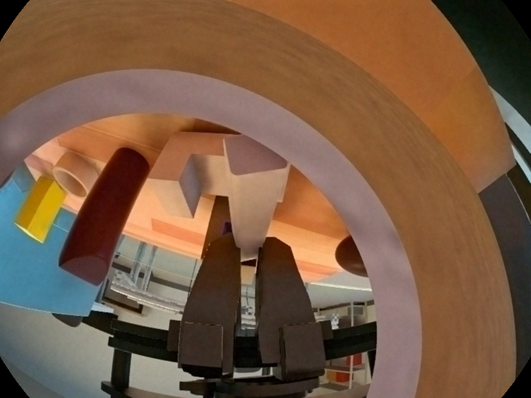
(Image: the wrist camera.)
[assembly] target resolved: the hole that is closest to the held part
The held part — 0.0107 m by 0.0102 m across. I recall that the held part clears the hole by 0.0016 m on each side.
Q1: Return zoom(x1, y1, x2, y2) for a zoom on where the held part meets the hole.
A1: zoom(190, 190, 310, 310)
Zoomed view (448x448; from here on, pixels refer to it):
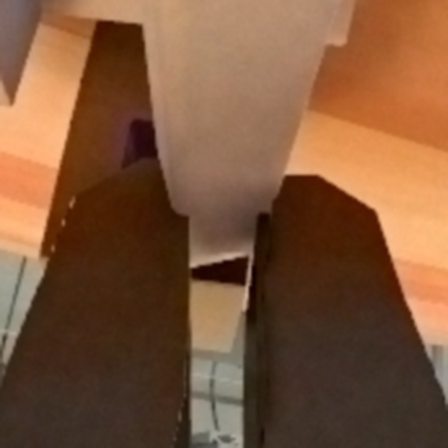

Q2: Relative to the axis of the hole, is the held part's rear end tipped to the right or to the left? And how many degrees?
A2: 1° left

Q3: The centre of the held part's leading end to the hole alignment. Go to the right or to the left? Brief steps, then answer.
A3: Leading end at x=212, y=224, hole at x=173, y=167
Gap along the axis ≈ 2.9 mm
Pushed straight in, it lands at x=211, y=232
Its miss has a component of 41.1 px to the right
Scale that way ≈ 7.56 px/mm
Offset = 41.1 / 7.56 = 5.4 mm
Answer: Left

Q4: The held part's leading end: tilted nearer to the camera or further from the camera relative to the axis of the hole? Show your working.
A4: If it were straight, the held part would be seen about 22° from end-on
It's seen about 15° from end-on
Its rear end leans 22 - 15 = 7° nearer to the camera, so its leading end points further from the camera
Answer: Further

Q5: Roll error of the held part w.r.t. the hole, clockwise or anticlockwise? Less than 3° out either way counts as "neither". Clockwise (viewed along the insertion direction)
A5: Anticlockwise

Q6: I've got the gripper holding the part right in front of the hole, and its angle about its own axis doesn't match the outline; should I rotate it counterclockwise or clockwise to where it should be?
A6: Rotate it 20° clockwise.

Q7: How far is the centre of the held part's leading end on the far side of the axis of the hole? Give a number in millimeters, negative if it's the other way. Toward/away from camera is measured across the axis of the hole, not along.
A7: -9.2

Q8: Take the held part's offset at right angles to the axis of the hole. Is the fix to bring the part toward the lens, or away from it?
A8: Away from the lens, 9.2 mm.

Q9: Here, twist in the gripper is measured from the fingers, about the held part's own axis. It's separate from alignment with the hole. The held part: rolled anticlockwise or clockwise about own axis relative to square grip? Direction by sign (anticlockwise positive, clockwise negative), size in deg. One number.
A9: 14
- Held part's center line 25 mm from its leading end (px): x=217, y=158
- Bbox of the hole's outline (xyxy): [114, 118, 229, 219]
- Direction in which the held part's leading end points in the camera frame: [-0.10, 0.48, 0.87]
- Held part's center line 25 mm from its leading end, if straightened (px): x=222, y=131
